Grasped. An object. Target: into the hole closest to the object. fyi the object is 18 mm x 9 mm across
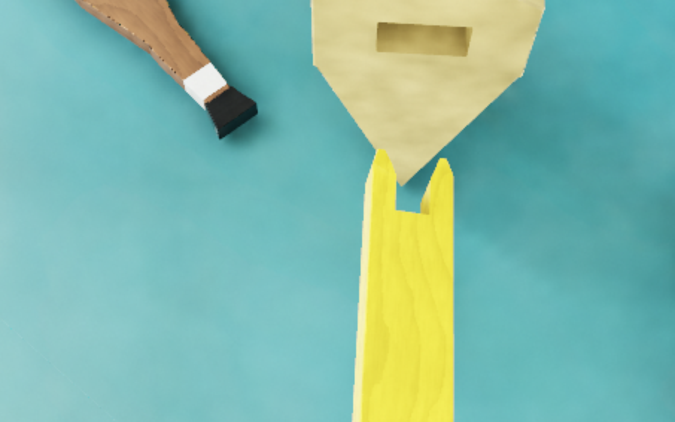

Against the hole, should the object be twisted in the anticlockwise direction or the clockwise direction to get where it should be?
anticlockwise
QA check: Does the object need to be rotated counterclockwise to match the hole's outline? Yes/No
Yes
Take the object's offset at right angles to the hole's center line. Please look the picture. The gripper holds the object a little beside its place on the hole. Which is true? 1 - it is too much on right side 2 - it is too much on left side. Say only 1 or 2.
2
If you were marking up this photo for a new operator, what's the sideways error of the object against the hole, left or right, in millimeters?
Left, 2.8 mm
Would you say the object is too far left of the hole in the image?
Yes
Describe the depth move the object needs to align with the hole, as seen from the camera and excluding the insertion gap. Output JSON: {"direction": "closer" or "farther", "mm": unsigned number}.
{"direction": "closer", "mm": 2.2}
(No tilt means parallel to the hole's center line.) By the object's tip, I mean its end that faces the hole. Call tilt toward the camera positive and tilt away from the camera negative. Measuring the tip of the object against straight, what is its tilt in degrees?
-11°
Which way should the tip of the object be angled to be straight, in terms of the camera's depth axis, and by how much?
Toward the camera, 11°
